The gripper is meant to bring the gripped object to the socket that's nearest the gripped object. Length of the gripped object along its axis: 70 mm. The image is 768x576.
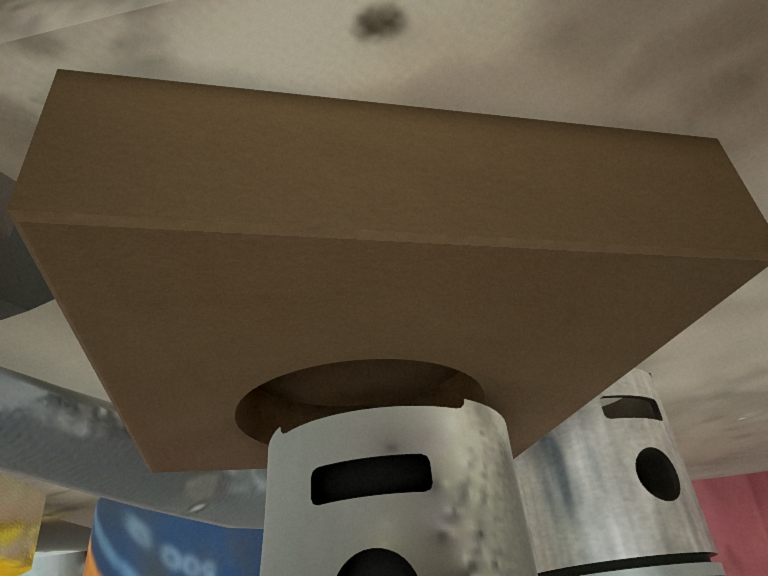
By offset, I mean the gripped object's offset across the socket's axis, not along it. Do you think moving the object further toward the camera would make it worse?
No
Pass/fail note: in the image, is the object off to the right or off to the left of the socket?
Off to the right
